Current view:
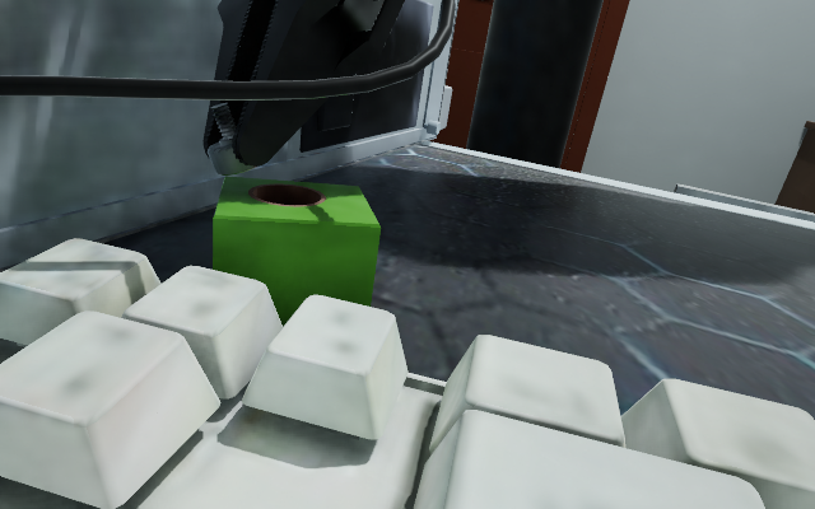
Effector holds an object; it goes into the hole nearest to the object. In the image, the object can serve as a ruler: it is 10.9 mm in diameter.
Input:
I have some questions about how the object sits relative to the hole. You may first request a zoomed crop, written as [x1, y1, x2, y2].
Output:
[100, 30, 360, 290]
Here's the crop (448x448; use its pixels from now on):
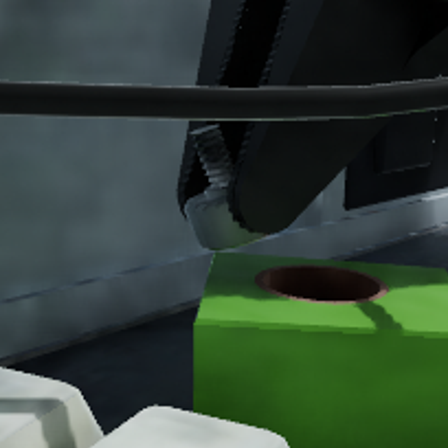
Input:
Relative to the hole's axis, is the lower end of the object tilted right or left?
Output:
right
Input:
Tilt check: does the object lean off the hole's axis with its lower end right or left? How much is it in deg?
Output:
right, 22°
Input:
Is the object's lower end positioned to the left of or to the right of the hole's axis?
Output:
left
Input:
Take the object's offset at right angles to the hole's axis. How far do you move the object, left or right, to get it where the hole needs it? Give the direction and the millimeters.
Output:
9.4 mm right
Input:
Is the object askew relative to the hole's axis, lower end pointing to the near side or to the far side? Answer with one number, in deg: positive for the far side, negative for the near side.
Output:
2
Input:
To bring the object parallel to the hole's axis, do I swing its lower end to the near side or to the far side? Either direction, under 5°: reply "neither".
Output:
neither
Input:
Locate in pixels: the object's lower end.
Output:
(245, 233)
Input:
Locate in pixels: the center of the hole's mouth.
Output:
(322, 283)
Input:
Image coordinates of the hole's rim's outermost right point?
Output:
(380, 287)
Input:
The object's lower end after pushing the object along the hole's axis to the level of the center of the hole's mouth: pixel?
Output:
(244, 276)
